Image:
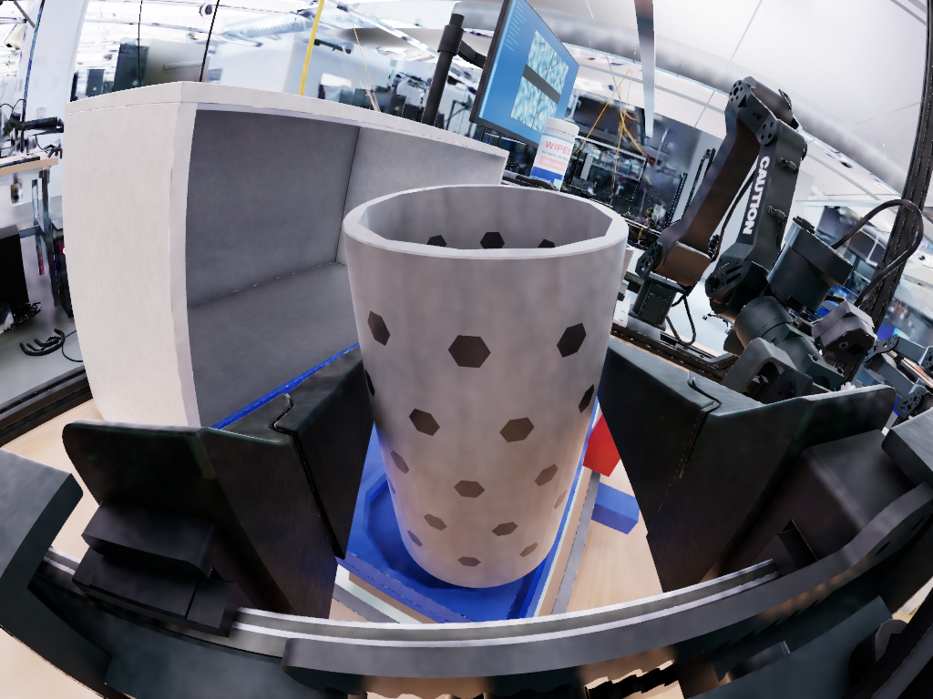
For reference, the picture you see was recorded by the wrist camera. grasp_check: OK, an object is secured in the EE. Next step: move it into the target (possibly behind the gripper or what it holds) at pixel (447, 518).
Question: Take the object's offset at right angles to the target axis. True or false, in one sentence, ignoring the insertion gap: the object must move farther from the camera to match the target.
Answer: True, it must move farther from the camera.
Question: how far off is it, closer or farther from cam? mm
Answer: closer, 4 mm
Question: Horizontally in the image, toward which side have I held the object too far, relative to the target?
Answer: The right.
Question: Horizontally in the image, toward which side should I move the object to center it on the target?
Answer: The left.
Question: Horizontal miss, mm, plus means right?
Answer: 11 mm
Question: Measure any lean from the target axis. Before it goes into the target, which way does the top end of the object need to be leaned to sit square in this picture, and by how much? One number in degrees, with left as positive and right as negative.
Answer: -12°
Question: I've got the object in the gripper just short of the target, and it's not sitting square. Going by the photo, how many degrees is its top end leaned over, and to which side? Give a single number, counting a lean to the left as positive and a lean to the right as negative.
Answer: 12°
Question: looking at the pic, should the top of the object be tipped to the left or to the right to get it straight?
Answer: right
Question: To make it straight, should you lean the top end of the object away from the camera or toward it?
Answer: away
